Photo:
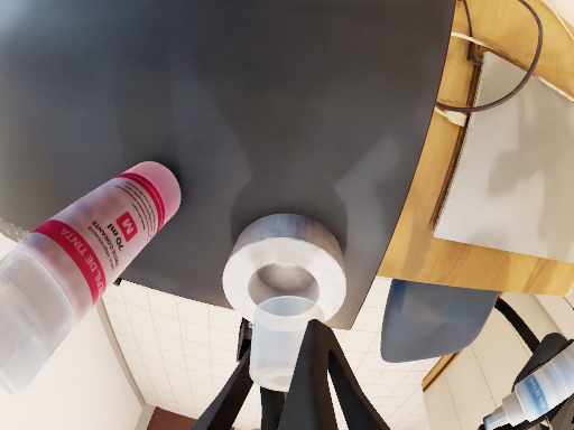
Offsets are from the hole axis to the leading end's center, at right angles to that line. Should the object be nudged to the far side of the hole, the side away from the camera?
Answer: No
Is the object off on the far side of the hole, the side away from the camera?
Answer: Yes
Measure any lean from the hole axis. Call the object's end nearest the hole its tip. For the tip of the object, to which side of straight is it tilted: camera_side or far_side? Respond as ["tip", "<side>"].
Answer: ["tip", "camera_side"]
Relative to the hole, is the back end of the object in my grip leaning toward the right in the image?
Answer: Yes
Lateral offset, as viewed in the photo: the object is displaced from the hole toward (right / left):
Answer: Right
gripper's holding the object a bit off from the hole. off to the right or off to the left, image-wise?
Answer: to the right
